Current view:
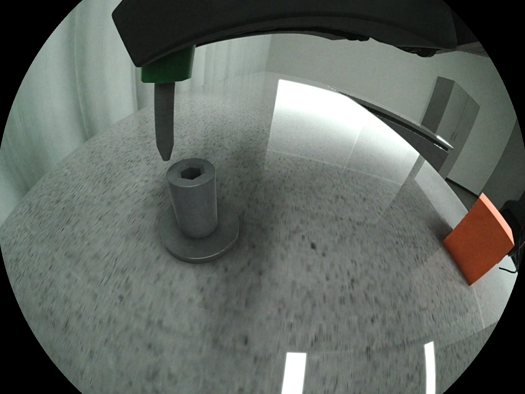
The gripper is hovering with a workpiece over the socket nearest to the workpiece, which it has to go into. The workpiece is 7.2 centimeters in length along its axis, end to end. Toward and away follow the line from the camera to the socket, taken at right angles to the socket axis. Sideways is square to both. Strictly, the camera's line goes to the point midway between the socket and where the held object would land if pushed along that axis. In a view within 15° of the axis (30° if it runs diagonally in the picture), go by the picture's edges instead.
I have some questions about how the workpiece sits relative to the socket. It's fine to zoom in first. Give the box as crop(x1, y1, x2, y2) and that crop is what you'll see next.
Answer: crop(80, 70, 230, 220)
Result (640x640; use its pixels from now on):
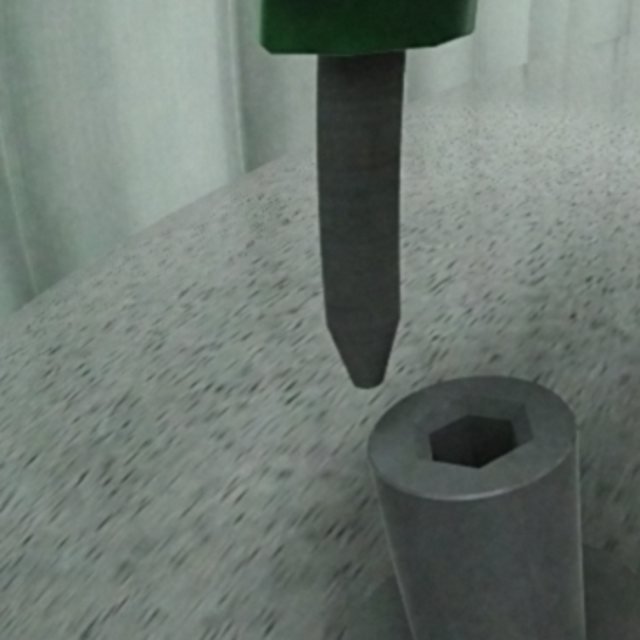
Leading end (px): (368, 382)
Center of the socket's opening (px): (471, 428)
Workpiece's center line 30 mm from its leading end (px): (361, 60)
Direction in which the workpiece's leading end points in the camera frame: [-0.23, 0.70, 0.67]
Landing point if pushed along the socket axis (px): (380, 447)
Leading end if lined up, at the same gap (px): (465, 363)
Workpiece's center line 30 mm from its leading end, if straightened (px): (335, 59)
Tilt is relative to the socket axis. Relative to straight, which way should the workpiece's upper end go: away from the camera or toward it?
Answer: Its upper end should go away from the camera.
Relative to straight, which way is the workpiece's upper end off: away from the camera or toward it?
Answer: Its upper end is off toward the camera.
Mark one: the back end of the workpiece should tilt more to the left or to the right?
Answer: left
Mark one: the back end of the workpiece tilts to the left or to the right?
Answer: right
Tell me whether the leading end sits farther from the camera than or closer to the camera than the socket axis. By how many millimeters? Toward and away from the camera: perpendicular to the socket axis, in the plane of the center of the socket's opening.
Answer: Closer, 0.3 mm
